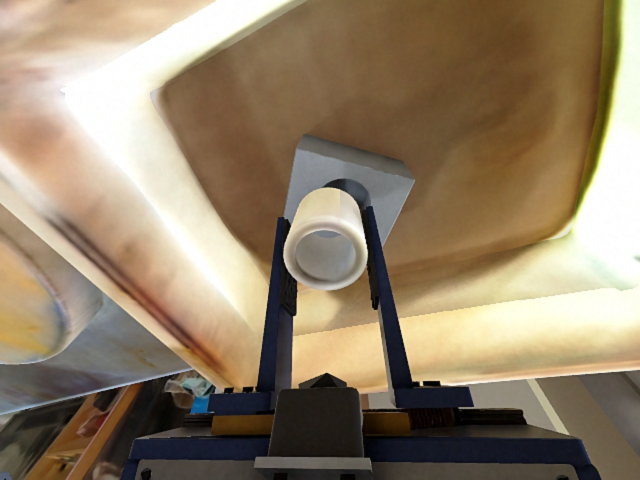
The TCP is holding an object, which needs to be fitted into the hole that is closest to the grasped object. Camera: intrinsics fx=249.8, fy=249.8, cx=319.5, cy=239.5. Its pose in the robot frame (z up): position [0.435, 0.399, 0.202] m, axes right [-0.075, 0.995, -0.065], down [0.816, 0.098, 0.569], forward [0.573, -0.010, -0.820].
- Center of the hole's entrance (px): [342, 205]
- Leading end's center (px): [328, 217]
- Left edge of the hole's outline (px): [315, 204]
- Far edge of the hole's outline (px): [341, 228]
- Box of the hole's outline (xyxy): [315, 178, 370, 228]
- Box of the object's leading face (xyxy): [296, 187, 360, 244]
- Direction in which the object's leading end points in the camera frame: [0.06, -0.50, 0.87]
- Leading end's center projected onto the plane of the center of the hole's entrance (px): [329, 197]
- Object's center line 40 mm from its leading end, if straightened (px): [325, 255]
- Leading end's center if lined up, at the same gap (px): [343, 226]
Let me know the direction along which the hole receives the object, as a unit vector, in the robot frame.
[0.00, 0.00, -1.00]
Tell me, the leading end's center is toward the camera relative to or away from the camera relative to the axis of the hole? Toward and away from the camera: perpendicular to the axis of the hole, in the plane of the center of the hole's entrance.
Toward
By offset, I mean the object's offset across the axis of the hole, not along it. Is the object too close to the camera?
Yes.
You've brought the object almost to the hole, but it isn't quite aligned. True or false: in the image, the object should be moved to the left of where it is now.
False
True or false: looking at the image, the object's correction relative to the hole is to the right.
True
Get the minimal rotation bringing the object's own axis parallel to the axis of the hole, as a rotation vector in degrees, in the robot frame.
[0, 5, 0]
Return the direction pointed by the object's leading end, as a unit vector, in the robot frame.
[0.09, 0.00, -1.00]
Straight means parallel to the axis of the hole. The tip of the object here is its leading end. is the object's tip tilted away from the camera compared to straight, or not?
yes
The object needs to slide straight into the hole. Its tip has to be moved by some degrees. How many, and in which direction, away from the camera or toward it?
5 degrees, toward the camera.
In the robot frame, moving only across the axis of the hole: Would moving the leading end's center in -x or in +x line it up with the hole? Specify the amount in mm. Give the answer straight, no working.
+x, 5 mm
